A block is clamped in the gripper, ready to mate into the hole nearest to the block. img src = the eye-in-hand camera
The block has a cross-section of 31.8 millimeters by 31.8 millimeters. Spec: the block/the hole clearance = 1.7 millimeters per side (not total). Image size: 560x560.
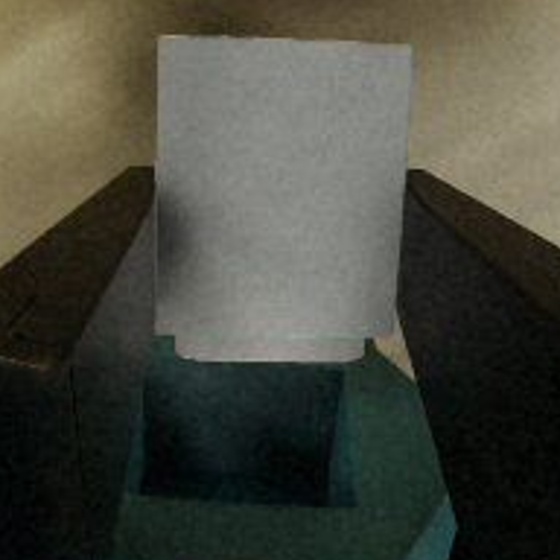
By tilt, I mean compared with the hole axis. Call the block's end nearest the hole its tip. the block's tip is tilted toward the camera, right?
yes

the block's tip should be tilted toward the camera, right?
no

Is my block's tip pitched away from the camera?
No.

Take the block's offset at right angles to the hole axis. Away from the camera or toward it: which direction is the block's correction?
Toward the camera.

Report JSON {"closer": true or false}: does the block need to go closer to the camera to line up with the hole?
{"closer": true}

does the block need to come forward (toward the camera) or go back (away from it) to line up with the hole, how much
forward, 3.8 mm

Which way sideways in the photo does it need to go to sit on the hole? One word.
left

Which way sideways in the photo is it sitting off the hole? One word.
right

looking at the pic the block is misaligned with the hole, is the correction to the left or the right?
to the left

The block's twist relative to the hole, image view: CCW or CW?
CCW
